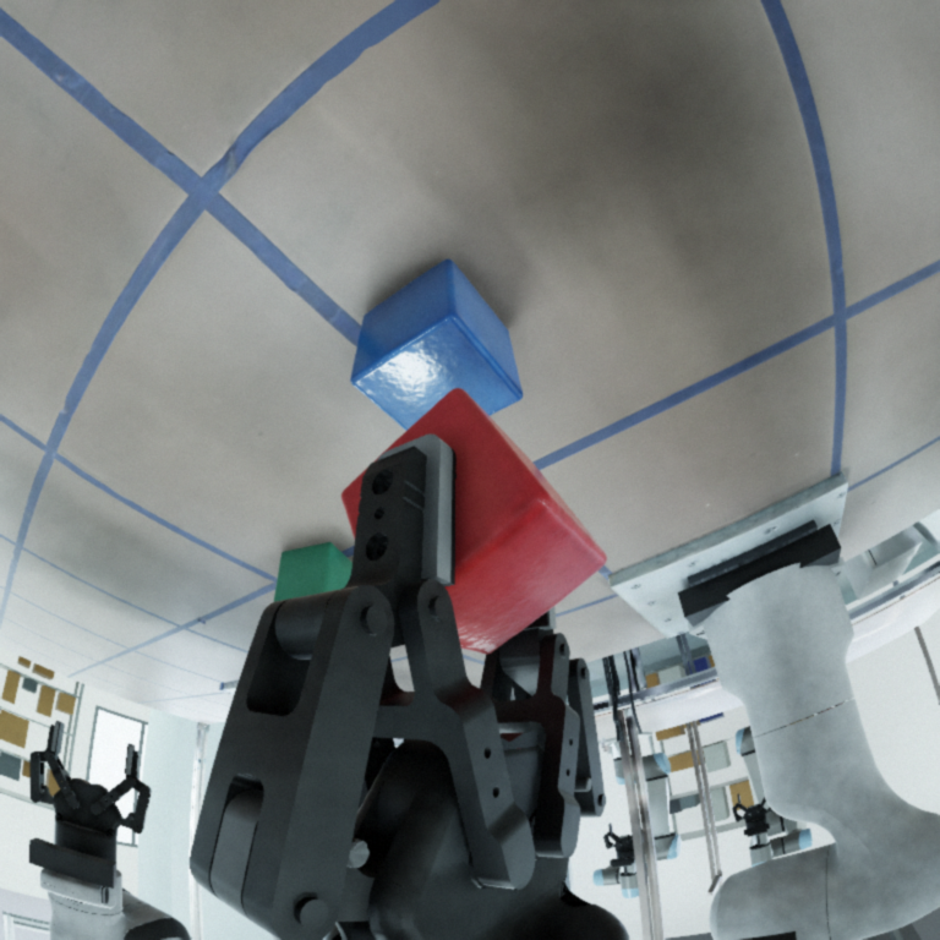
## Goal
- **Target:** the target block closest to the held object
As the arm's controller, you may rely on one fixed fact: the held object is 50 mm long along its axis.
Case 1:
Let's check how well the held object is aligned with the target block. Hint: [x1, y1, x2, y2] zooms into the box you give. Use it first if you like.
[210, 180, 690, 660]
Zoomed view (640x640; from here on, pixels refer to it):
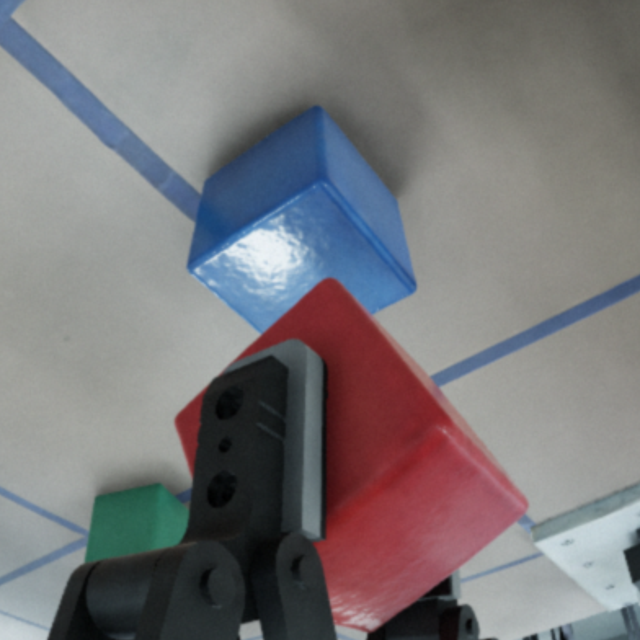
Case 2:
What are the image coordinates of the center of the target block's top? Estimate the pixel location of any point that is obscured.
(304, 281)
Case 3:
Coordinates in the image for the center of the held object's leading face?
(307, 394)
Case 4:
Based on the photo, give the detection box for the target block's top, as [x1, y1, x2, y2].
[184, 179, 420, 361]
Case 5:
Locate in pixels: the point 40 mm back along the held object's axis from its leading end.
(381, 516)
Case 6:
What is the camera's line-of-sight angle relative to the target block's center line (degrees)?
41°
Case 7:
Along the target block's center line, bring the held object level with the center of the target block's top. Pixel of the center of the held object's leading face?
(304, 282)
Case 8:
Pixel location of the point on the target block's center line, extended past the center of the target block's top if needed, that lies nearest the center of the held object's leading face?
(307, 393)
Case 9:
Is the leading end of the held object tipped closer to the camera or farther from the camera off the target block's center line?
farther
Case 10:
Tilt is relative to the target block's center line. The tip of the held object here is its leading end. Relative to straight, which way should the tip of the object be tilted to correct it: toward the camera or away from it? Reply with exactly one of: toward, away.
toward
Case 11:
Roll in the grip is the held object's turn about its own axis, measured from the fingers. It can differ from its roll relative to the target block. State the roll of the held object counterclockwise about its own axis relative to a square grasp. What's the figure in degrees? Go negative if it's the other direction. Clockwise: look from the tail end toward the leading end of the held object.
-1
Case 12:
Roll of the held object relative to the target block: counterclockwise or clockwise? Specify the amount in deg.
clockwise, 1°
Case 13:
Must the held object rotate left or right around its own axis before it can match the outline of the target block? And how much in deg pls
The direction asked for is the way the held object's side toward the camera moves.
left, 1°
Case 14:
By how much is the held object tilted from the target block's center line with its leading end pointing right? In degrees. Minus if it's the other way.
-20
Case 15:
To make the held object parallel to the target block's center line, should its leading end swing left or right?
right
